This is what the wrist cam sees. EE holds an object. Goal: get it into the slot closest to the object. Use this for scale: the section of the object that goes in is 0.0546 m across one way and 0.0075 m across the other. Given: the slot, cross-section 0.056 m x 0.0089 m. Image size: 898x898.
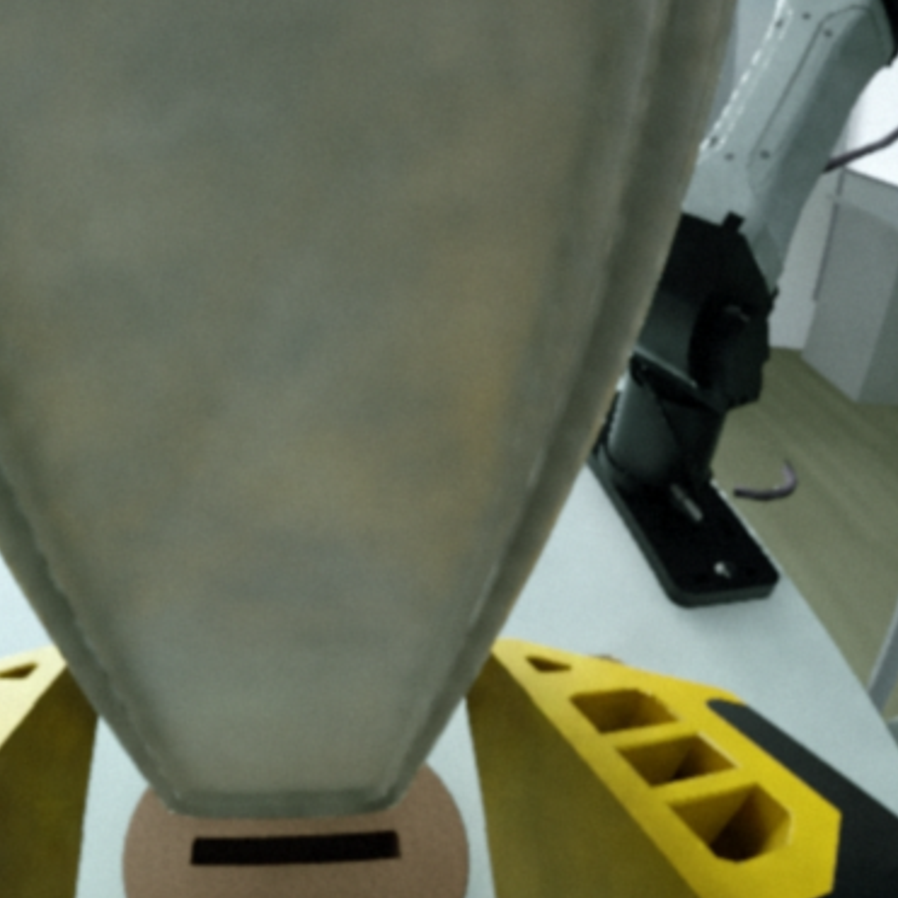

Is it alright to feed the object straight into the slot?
No. Tilt the object's top 14° to the far side, pivoting on its leading end. Move the object 2.5 mm right and 3.9 mm to the near side. Then slide it straight in.

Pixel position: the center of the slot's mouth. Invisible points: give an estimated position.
[295, 850]

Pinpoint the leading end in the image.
[283, 804]

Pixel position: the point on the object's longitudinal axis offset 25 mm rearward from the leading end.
[283, 778]

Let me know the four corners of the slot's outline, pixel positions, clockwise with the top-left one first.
[191, 836], [398, 829], [401, 858], [189, 865]

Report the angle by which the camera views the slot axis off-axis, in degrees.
23

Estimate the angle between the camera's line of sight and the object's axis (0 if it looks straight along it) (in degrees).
13

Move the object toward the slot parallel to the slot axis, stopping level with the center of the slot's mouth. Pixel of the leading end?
[285, 837]
